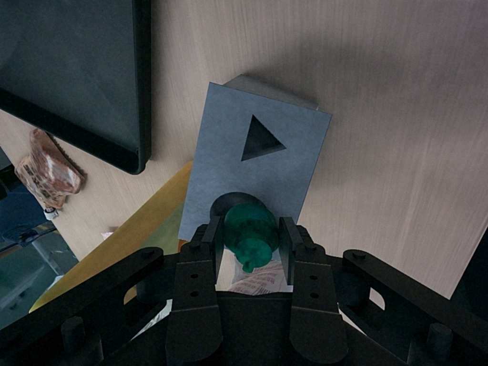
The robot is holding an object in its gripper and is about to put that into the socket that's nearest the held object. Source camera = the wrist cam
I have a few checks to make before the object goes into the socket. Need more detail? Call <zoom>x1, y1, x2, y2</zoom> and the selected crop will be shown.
<zoom>170, 170, 340, 340</zoom>
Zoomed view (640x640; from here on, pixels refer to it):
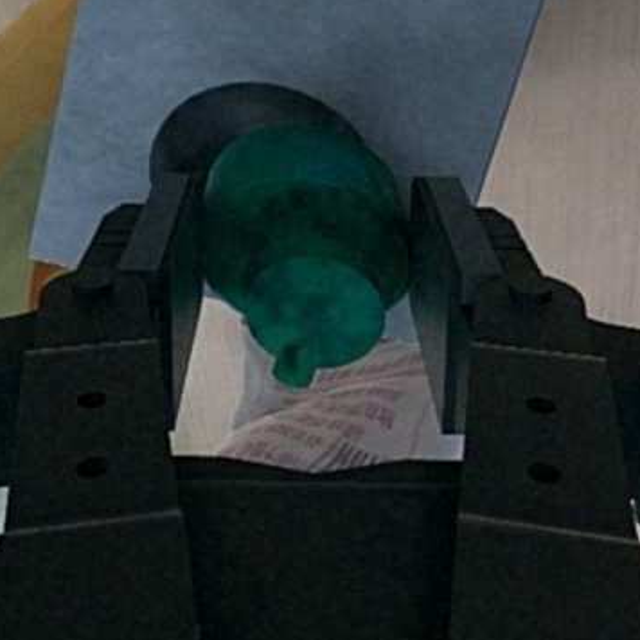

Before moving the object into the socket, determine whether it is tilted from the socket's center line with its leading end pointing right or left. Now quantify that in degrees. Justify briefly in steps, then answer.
Leading end at [305, 203]
30 mm back along its center line: [312, 291]
If it were straight, that would be at [311, 289]
The difference has a component of 1.0 px right
At about 6.89 px/mm, that's 1.0 / 6.89 = 0.1 mm
Its back end leans asin(0.1 / 30) = 0° that way
=> 0°

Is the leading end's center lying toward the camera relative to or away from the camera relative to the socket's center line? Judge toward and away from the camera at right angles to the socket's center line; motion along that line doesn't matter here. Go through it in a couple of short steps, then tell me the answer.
Leading end at [305, 203], socket at [264, 176]
Gap along the axis ≈ 0.3 mm
Pushed straight in, it lands at [305, 202]
Its miss has a component of 26.7 px away from the camera
Scale that way ≈ 5.33 px/mm
Offset = 26.7 / 5.33 = 5.0 mm
=> Away

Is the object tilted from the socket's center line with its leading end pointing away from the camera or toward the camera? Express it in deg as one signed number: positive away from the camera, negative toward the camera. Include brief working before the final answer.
Leading end at [305, 203]
30 mm back along its center line: [312, 291]
If it were straight, that would be at [311, 289]
The difference has a component of 2.6 px away from the camera
At about 6.2 px/mm, that's 2.6 / 6.2 = 0.4 mm
Its back end leans asin(0.4 / 30) = 1° that way, so its leading end points toward the camera
=> -1
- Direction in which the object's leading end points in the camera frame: [-0.01, -0.28, 0.96]
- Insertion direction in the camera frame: [0.00, -0.26, 0.96]
